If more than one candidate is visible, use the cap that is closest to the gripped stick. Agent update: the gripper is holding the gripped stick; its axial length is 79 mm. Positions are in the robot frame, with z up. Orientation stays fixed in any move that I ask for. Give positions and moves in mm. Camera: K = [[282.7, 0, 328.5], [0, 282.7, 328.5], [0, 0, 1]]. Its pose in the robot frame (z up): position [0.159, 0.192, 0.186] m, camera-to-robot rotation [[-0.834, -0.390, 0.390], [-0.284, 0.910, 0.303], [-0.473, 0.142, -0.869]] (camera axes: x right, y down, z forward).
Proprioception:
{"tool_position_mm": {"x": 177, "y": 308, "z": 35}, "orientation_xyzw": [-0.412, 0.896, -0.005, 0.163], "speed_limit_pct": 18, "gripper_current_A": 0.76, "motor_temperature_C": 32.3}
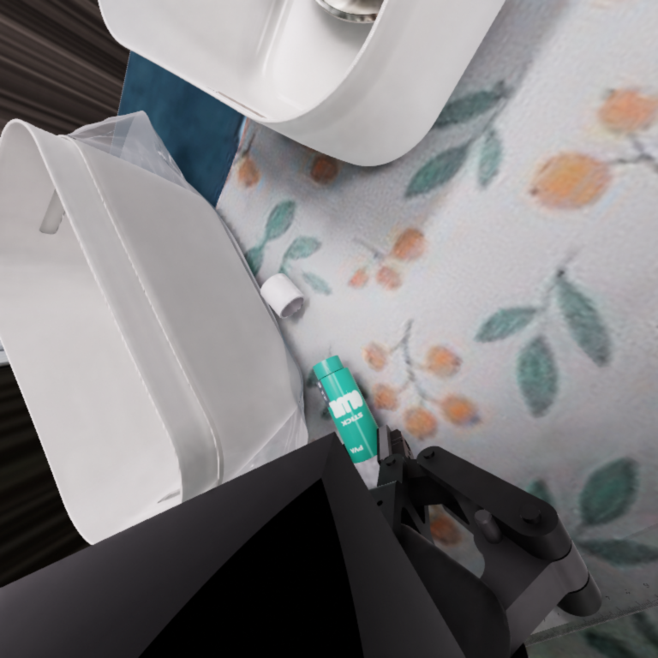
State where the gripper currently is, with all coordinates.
{"x": 177, "y": 308, "z": 35}
